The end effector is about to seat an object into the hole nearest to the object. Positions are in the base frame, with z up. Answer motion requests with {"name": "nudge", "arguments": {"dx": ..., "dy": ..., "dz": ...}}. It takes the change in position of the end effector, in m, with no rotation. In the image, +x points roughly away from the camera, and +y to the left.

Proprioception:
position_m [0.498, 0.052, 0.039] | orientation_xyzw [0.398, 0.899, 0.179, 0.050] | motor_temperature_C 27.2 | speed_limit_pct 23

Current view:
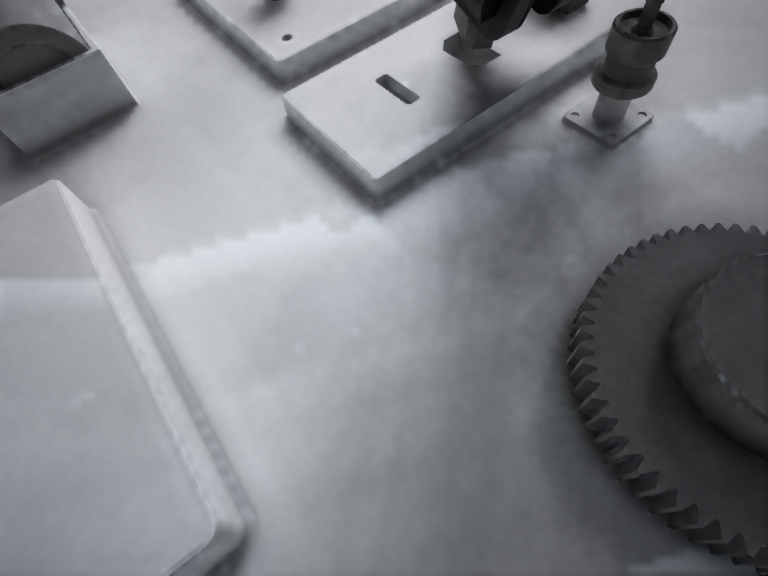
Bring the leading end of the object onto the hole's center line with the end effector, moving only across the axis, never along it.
{"name": "nudge", "arguments": {"dx": -0.002, "dy": 0.001, "dz": 0.000}}
